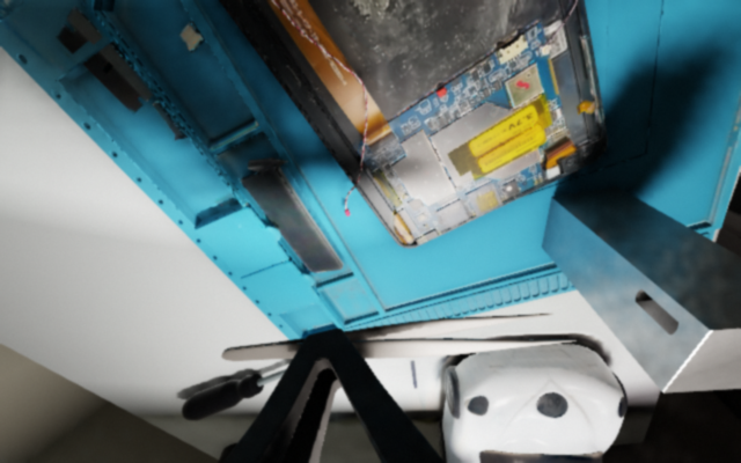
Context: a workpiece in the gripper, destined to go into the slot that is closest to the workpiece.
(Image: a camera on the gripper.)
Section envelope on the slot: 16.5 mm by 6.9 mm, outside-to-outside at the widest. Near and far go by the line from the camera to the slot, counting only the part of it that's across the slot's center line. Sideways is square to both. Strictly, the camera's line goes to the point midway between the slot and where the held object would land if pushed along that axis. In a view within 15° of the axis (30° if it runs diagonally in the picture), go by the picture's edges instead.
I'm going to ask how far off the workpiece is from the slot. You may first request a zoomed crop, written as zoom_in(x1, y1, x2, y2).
zoom_in(331, 53, 741, 463)
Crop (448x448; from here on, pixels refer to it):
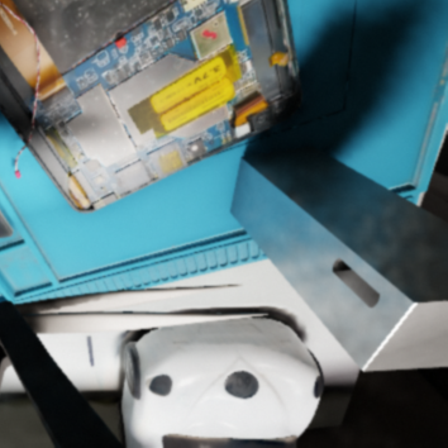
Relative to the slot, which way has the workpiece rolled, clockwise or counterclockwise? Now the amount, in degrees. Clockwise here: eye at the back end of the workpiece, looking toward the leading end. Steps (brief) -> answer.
Across its leading end, its midline runs from [242, 284] to [267, 314]
Matched to the slot, that would run from [243, 282] to [267, 316]
So it's rolled about 9° counterclockwise
Answer: counterclockwise, 9°
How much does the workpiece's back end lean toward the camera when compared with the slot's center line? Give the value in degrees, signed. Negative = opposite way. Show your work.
If it were straight, the workpiece would be seen about 65° from end-on
It's seen about 64° from end-on
Its back end leans 65 - 64 = 1° toward the camera, so its leading end points away from the camera
Answer: +1
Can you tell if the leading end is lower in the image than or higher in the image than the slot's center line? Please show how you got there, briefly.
Leading end at [254, 298], slot at [354, 281]
Gap along the axis ≈ 31.3 mm
Pushed straight in, it lands at [357, 289]
Its miss has a component of 8.2 px down in the image
Scale that way ≈ 3.48 px/mm
Offset = 8.2 / 3.48 = 2.4 mm
Answer: lower
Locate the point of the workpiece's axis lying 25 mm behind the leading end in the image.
[178, 305]
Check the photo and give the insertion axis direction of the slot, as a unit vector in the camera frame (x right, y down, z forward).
[0.98, -0.14, -0.12]
